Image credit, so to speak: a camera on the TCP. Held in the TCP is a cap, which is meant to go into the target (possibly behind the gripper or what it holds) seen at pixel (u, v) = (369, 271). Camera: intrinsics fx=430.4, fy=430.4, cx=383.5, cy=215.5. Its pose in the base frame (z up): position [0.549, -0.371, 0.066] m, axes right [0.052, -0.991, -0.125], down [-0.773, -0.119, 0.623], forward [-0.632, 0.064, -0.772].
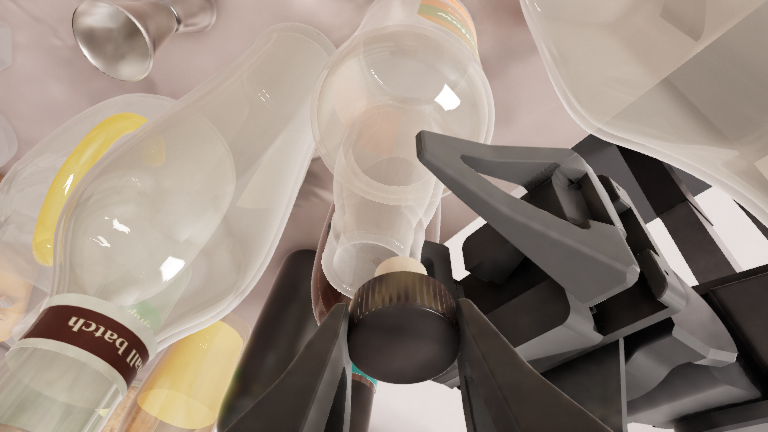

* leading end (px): (400, 275)
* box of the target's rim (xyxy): [332, 243, 406, 296]
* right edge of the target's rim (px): (406, 277)
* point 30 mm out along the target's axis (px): (351, 358)
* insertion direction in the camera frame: [0.12, -0.62, 0.77]
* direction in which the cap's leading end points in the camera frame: [0.01, -0.52, 0.85]
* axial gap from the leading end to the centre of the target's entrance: 0.3 cm
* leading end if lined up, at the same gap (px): (367, 277)
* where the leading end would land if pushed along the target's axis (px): (401, 268)
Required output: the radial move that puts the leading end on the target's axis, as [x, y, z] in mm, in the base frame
[-2.9, 9.6, 0.0]
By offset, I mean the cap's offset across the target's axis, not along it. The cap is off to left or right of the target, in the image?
Right
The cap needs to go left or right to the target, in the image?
Left
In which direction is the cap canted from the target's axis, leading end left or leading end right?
left
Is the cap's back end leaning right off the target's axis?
yes
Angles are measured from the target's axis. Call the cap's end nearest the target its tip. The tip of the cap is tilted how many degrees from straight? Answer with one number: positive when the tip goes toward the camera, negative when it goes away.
-8.1°
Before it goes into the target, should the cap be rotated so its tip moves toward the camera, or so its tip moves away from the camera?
It should be rotated so its tip moves toward the camera.
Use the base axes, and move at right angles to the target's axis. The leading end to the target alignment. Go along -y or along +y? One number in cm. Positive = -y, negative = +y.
-1.0
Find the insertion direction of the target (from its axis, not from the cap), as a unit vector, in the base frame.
[0.00, 0.00, -1.00]
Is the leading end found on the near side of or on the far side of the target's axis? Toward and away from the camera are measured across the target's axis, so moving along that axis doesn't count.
near side
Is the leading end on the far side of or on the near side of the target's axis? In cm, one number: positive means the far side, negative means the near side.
-0.3
